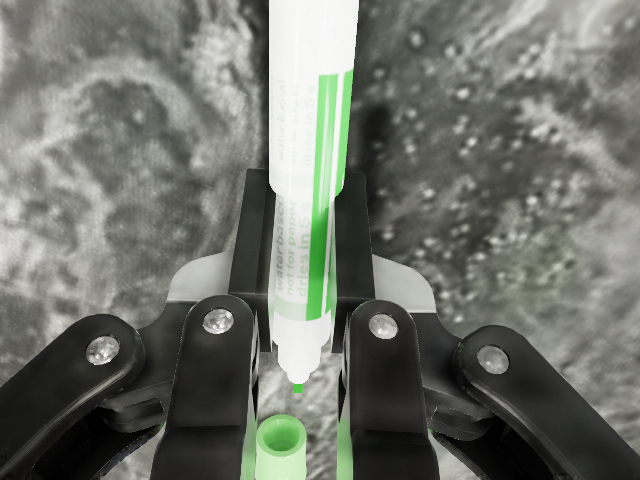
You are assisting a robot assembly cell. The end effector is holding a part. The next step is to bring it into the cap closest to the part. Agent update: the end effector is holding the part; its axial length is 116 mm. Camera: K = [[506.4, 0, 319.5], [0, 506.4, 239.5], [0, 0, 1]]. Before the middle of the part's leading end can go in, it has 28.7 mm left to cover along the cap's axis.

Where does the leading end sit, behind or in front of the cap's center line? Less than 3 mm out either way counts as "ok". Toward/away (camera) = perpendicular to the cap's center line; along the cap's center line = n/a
In front

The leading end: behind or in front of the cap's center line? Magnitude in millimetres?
In front, 4.9 mm

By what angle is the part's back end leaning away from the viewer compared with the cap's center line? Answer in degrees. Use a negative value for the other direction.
0
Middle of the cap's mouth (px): (281, 434)
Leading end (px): (297, 389)
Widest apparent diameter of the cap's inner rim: 38 px
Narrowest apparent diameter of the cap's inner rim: 32 px
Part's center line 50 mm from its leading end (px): (303, 254)
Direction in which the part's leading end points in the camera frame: [-0.05, 0.84, 0.54]
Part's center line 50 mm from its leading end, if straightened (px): (303, 254)
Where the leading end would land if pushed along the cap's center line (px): (295, 447)
